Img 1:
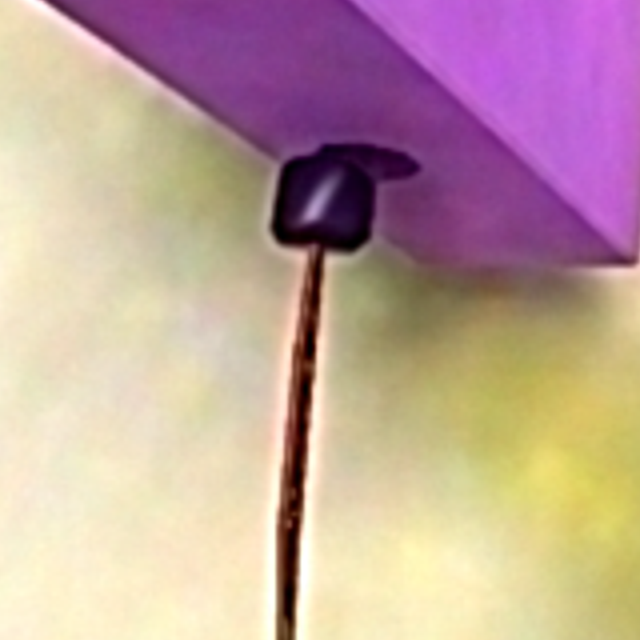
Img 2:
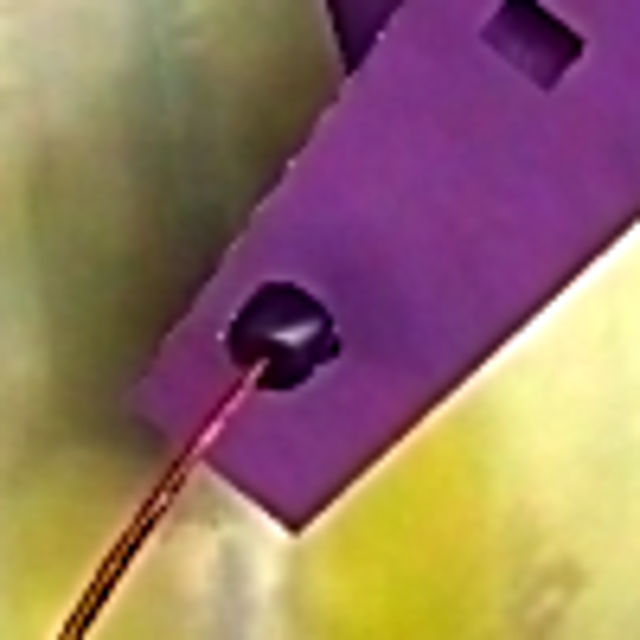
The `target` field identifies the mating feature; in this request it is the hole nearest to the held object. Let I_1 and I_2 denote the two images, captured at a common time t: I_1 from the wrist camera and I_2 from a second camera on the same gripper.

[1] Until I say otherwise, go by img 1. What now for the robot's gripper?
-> Tilt the held object's back end 3° left, pivoting on its leading end. Move the held object 2.8 mm right and 3.4 mm to the far side. Then push it straight in.
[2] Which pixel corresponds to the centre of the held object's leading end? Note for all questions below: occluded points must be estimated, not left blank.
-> (324, 166)
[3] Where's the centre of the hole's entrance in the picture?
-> (370, 163)
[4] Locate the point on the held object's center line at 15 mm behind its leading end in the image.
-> (305, 407)
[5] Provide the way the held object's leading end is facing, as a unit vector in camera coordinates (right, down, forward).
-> [0.08, -0.99, 0.13]
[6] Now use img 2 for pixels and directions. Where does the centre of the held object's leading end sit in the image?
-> (295, 307)
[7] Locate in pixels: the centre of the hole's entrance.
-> (293, 327)
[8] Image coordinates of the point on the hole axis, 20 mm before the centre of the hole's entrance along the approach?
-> (125, 538)
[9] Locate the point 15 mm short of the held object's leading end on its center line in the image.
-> (176, 477)
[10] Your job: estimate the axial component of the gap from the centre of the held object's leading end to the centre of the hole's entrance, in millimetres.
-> 1.7
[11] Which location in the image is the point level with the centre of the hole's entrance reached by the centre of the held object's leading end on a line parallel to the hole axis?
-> (308, 291)
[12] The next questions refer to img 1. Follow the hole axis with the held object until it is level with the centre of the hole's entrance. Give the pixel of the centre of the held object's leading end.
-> (328, 140)
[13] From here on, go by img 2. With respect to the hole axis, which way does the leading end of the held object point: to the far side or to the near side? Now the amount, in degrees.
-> 1° to the near side
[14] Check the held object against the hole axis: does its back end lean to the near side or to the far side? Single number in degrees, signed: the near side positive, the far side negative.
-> -1
